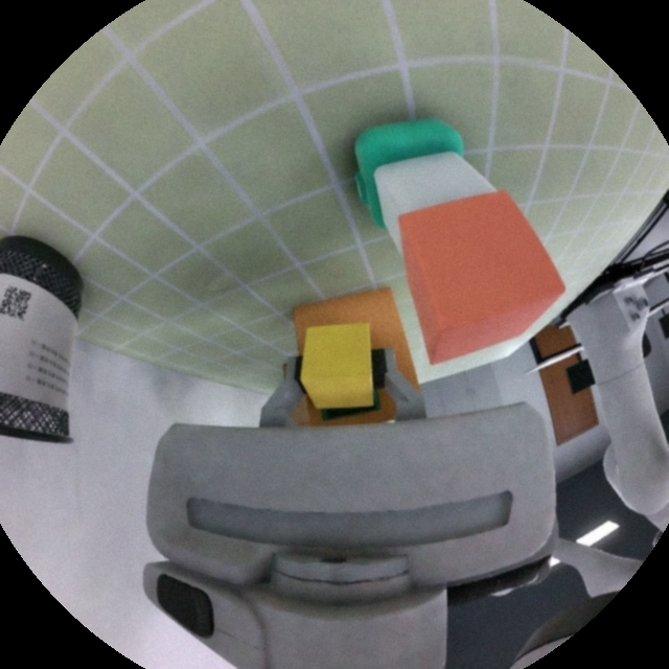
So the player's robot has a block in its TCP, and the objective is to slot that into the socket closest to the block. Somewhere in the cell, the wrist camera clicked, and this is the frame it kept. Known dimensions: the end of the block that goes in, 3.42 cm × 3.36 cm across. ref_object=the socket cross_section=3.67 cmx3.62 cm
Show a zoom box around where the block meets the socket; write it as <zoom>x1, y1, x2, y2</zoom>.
<zoom>300, 330, 410, 440</zoom>
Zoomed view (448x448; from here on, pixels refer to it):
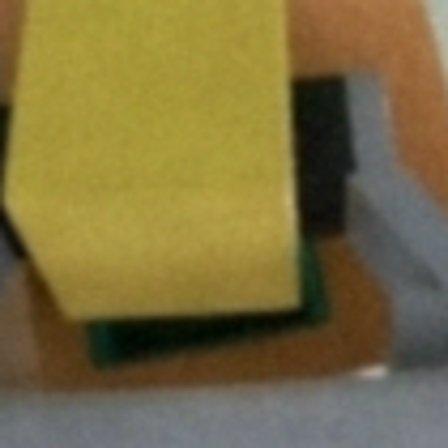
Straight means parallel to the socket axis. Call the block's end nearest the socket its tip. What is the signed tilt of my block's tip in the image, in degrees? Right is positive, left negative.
3°
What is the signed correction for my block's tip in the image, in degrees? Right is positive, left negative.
-3°
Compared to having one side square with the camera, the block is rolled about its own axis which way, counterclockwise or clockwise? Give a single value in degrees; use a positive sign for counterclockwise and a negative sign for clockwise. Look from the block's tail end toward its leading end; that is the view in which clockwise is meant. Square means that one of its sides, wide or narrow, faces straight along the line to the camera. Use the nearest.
-13
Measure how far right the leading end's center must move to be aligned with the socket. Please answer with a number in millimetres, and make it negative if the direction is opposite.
0
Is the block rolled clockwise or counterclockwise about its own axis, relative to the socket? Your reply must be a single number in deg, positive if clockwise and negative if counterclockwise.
10
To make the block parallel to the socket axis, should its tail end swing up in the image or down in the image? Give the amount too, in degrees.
Down, 17°
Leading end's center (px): (182, 213)
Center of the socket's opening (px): (190, 233)
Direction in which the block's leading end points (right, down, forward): [0.15, 0.61, 0.78]
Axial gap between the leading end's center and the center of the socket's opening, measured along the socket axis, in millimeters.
Unclear from nearly end-on: probably 14 to 33 mm. A side view would help.
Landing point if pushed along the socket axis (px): (189, 233)
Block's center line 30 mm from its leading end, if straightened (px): (167, 169)
